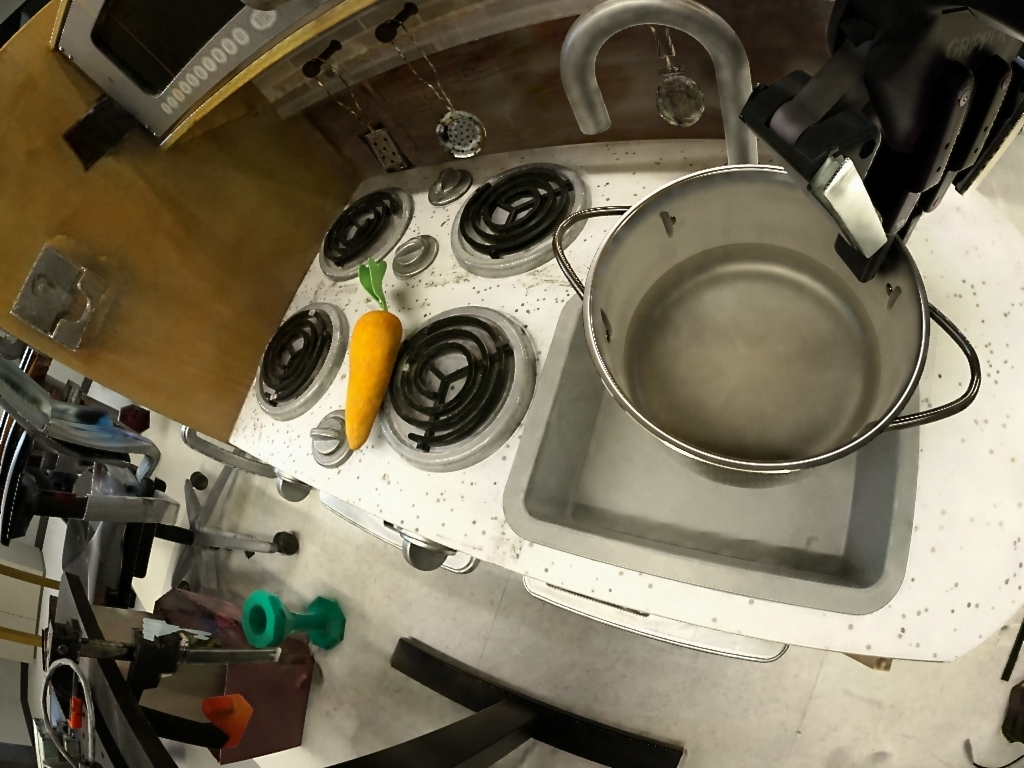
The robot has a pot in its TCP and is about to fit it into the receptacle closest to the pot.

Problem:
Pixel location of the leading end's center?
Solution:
[751, 363]
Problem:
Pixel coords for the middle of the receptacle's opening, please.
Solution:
[724, 426]
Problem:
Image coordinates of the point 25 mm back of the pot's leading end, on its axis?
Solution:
[754, 336]
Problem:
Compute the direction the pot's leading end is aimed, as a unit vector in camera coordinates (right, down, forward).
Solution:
[0.41, 0.41, 0.82]
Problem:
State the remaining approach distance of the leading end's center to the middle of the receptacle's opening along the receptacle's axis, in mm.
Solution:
70 mm
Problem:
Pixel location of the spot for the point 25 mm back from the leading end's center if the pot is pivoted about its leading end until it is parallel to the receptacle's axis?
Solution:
[754, 336]
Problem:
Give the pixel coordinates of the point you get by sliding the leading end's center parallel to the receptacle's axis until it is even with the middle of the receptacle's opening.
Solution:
[743, 416]
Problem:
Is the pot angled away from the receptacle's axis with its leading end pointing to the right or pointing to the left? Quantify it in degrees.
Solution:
1° right
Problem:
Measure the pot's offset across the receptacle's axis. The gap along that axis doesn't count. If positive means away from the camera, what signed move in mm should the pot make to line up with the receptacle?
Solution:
-8 mm
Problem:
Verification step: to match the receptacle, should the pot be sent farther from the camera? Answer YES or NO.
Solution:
NO
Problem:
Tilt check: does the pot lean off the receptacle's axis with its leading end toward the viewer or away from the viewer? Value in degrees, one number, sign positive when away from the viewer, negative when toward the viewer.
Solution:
0
